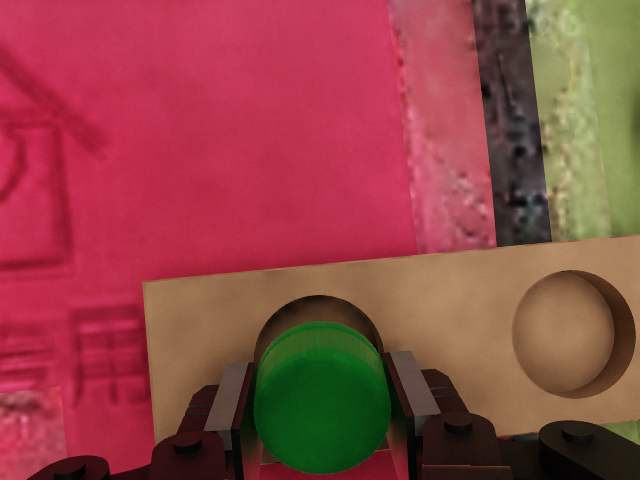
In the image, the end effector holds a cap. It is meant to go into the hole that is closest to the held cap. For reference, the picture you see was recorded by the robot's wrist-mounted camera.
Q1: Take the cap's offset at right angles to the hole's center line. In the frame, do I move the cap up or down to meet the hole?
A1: up
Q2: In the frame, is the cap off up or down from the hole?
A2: down
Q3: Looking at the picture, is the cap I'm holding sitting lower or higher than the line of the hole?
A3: lower
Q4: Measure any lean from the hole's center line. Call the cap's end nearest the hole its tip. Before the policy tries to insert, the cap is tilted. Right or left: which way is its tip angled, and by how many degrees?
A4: Right, 2.3 degrees
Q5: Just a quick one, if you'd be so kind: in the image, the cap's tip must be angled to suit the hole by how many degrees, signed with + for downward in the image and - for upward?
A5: +18.3°
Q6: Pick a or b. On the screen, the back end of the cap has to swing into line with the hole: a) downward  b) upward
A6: b
